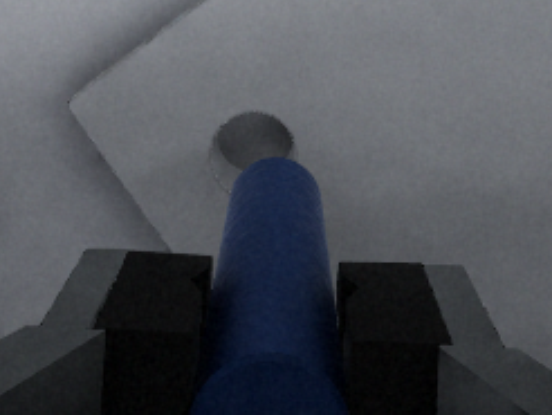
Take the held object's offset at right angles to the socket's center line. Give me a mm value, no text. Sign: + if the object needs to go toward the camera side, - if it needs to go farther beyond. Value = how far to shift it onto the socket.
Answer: -1.7

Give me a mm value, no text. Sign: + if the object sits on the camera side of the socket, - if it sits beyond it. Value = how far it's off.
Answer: 1.7

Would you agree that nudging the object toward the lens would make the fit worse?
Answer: Yes

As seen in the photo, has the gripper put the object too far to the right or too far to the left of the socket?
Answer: It has put it too far to the right.

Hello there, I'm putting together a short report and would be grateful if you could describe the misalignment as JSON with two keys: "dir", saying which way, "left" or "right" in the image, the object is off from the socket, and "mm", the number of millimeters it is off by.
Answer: {"dir": "right", "mm": 4.6}

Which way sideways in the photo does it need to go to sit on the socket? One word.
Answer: left
